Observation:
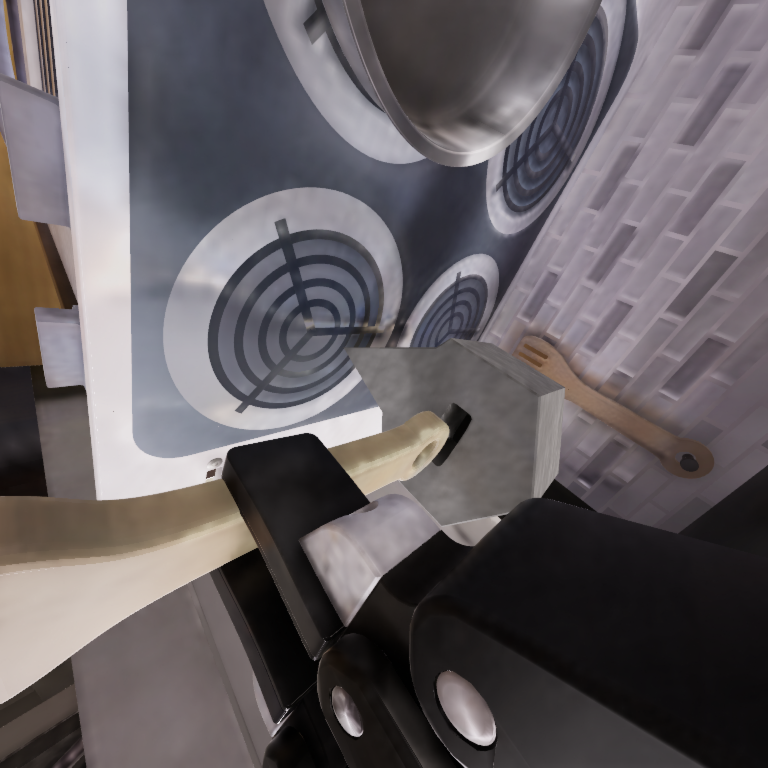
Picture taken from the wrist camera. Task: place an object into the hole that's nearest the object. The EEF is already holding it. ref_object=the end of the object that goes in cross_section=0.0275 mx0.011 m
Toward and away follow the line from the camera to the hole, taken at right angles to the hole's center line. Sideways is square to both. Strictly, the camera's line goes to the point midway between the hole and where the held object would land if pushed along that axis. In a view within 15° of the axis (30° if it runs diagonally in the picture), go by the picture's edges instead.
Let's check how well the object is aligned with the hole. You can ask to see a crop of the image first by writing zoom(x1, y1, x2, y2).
zoom(290, 350, 510, 570)
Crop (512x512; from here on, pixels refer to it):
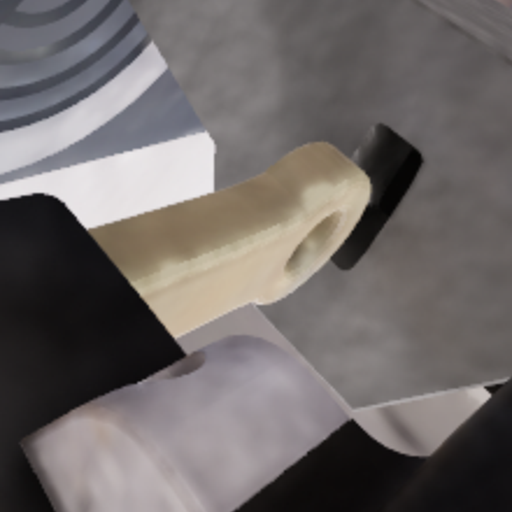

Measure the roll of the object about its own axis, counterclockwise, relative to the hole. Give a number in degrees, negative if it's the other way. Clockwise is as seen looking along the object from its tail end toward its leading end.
-1

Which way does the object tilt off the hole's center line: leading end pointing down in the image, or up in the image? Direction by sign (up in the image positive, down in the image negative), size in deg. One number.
-1

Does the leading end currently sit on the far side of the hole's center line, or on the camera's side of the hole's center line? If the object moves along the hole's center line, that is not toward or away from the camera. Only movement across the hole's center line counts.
far side

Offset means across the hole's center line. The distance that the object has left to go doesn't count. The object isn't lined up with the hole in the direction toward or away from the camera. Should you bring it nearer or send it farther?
Nearer

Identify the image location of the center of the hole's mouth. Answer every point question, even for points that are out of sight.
(362, 198)

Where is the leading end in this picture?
(337, 206)

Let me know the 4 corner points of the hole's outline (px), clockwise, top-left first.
(376, 117), (429, 158), (349, 277), (303, 234)

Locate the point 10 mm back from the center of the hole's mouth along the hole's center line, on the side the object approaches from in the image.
(334, 209)

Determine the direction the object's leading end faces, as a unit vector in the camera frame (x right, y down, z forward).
[0.65, -0.05, 0.76]

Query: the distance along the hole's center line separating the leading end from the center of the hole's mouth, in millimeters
5.3 mm

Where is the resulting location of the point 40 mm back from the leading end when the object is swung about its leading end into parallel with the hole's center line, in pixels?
(188, 263)

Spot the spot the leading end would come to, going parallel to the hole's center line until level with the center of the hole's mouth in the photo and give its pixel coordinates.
(351, 201)
